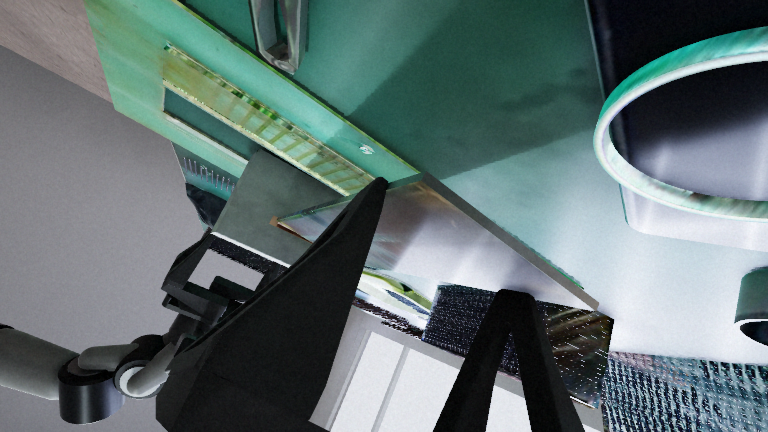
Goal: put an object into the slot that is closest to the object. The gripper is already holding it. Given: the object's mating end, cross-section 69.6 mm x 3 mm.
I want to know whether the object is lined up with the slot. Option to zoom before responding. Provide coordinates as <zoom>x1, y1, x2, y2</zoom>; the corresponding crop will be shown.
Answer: <zoom>220, 80, 530, 390</zoom>
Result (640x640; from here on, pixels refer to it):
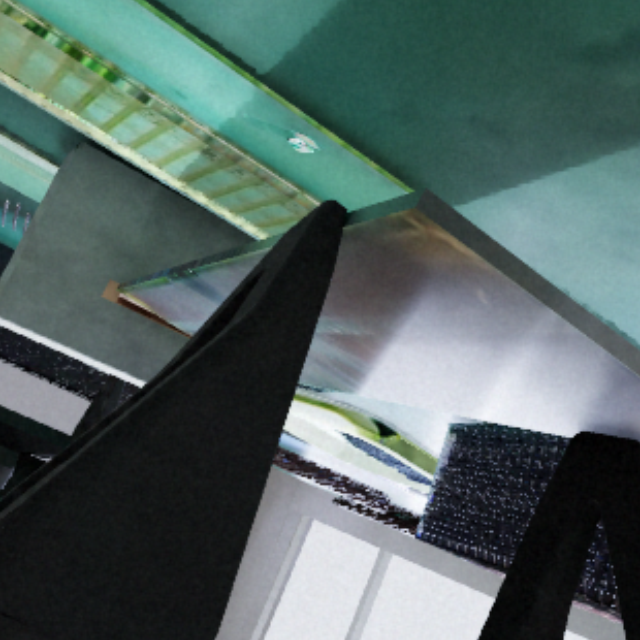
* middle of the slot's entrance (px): (195, 331)
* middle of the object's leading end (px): (187, 330)
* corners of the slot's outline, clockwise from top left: (123, 287), (267, 358), (261, 371), (116, 301)
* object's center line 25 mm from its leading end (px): (201, 331)
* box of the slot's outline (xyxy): [116, 287, 267, 371]
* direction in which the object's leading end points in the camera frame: [-0.38, 0.05, 0.92]
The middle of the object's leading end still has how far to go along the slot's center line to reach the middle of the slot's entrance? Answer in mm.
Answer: Can't tell exactly from this far: probably 1 to 39 mm. A closer look would settle it.
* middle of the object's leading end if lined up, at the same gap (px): (201, 331)
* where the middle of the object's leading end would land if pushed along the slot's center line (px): (182, 330)
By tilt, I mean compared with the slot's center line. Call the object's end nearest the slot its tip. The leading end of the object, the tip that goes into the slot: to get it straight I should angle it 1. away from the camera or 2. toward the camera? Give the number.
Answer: 2
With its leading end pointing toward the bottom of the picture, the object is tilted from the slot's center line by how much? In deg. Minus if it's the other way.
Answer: -1
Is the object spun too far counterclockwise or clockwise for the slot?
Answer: Clockwise
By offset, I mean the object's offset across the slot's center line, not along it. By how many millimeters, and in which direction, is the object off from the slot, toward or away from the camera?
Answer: 5.8 mm toward the camera
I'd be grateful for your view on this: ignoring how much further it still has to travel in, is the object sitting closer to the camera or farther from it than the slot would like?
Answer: closer
